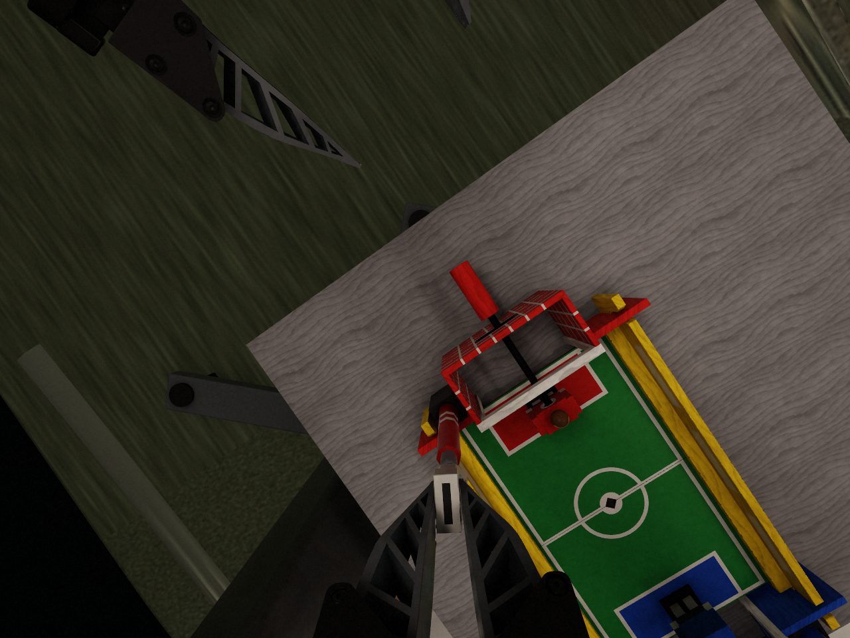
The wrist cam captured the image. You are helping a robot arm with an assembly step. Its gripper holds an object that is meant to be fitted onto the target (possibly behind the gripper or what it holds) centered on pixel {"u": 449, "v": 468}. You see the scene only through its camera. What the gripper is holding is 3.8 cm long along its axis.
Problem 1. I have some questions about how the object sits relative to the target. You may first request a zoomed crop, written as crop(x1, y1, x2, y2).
crop(400, 430, 510, 540)
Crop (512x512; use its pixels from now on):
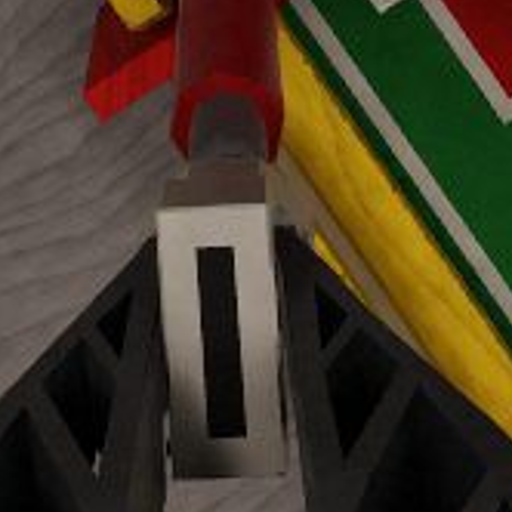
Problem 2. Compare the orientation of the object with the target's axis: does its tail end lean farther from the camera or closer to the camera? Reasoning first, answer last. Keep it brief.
If it were straight, the object would be seen about 25° from end-on
It's seen about 11° from end-on
Its tail end leans 25 - 11 = 14° closer to the camera, so its leading end points farther from the camera
Answer: Closer
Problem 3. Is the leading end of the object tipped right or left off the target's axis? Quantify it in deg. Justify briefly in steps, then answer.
Leading end at [231, 243]
30 mm back along its center line: [223, 316]
If it were straight, that would be at [234, 410]
The difference has a component of 9.4 px left
At about 12.23 px/mm, that's 9.4 / 12.23 = 0.8 mm
Its tail end leans asin(0.8 / 30) = 2° that way, so its leading end points right
Answer: Right, 2°
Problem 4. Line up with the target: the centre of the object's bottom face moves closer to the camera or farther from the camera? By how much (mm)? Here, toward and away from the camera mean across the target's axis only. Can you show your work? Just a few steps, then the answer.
Leading end at [231, 243], target at [228, 177]
Gap along the axis ≈ 13.6 mm
Pushed straight on, it lands at [230, 183]
Its miss has a component of 6.7 px farther from the camera
Scale that way ≈ 9.35 px/mm
Offset = 6.7 / 9.35 = 0.7 mm
Answer: Closer, 0.7 mm
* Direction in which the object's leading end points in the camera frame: [0.08, 0.18, 0.98]
